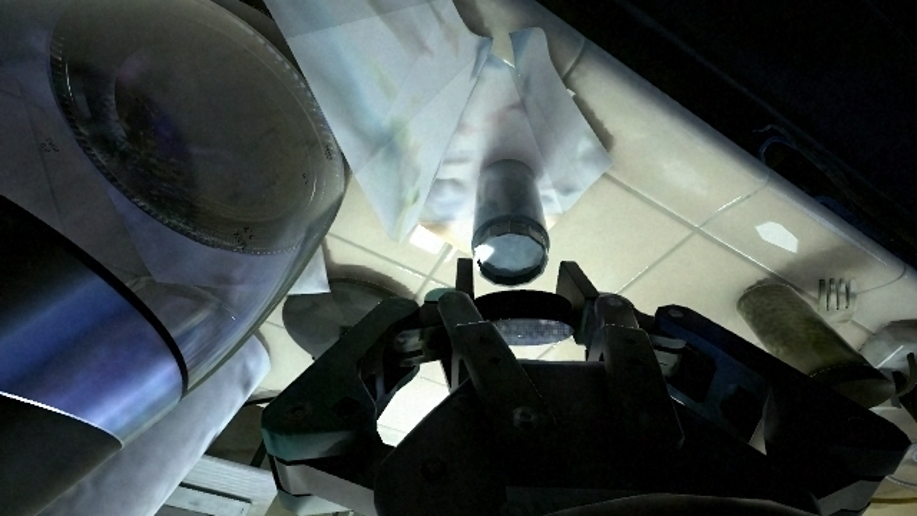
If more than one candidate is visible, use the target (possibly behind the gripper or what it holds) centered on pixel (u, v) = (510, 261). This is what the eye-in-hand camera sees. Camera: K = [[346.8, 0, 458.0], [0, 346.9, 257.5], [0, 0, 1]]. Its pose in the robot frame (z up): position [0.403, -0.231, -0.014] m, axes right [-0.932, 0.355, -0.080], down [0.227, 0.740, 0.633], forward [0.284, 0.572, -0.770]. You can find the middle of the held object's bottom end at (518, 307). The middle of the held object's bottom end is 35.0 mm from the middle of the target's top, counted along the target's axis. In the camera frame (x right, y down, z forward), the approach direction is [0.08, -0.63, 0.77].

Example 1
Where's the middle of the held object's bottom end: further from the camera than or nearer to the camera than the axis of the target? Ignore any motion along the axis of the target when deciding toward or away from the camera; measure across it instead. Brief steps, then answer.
Leading end at (518, 307), target at (510, 261)
Gap along the axis ≈ 35.0 mm
Pushed straight on, it lands at (515, 257)
Its miss has a component of 3.8 px nearer to the camera
Scale that way ≈ 1.48 px/mm
Offset = 3.8 / 1.48 = 2.6 mm
So: nearer

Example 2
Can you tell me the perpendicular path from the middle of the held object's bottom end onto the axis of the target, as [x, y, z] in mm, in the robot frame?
[2.8, 2.0, 0.0]

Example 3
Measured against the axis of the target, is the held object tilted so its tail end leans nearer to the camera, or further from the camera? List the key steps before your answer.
Leading end at (518, 307)
10 mm back along its center line: (519, 329)
If it were straight, that would be at (520, 325)
The difference has a component of 6.3 px further from the camera
At about 1.54 px/mm, that's 6.3 / 1.54 = 4.1 mm
Its tail end leans asin(4.1 / 10) = 24° that way, so its leading end points nearer to the camera
So: further

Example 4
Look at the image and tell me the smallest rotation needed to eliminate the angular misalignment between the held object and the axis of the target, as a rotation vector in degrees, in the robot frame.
[24, -6, 0]

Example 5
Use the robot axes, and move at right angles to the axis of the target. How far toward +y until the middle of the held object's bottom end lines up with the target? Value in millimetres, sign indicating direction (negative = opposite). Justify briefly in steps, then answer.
Move to the right ≈ -2.3 mm, along [-0.98, 0.21, 0.00]
Move further from the camera ≈ 2.6 mm, along [0.21, 0.98, 0.00]
y: -2.3 × 0.21 + 2.6 × 0.98 = 2.1 mm
So: +2.1

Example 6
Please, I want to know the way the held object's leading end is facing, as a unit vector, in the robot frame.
[-0.11, -0.40, -0.91]

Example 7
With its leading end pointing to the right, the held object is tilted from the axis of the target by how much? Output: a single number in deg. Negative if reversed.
+1
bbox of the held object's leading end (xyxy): [468, 289, 571, 321]
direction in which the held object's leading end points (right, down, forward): [0.03, -0.90, 0.44]
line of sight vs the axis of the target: 40 degrees
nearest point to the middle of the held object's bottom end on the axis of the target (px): (513, 311)
